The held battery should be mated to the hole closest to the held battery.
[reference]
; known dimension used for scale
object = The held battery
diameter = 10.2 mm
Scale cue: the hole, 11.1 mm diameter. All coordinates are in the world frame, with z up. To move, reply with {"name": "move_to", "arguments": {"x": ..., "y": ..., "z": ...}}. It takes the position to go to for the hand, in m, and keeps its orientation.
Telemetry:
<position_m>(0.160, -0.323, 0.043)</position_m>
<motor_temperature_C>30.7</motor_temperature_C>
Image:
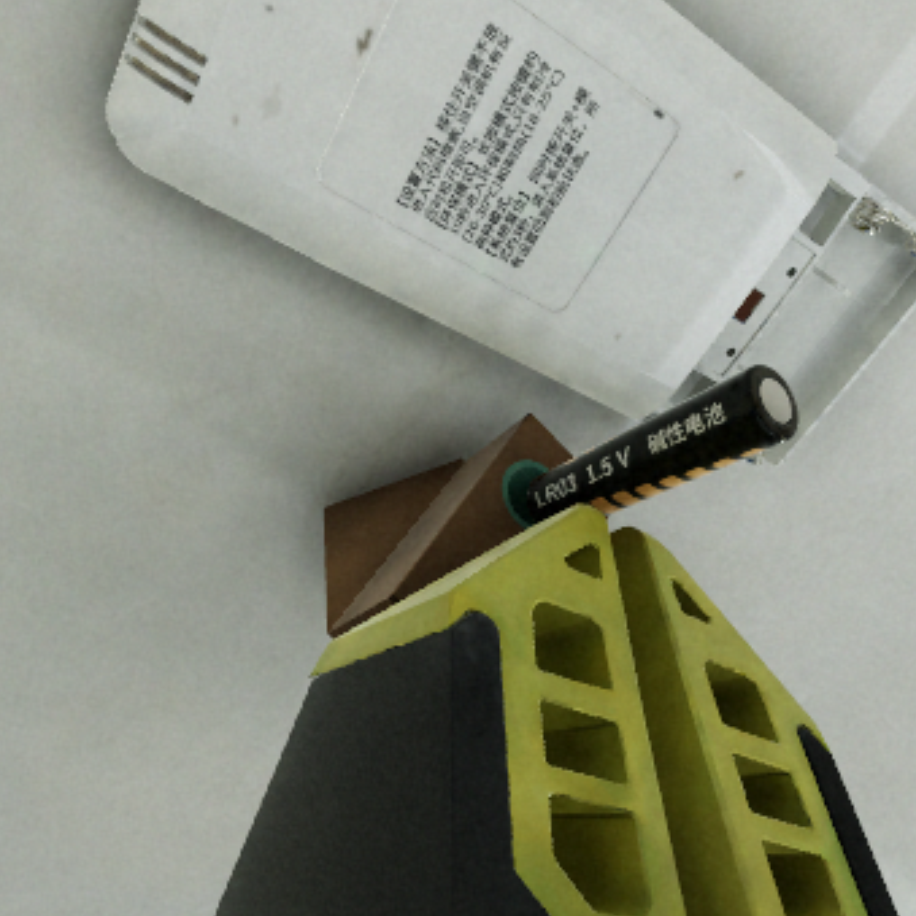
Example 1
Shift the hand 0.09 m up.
{"name": "move_to", "arguments": {"x": 0.160, "y": -0.323, "z": 0.133}}
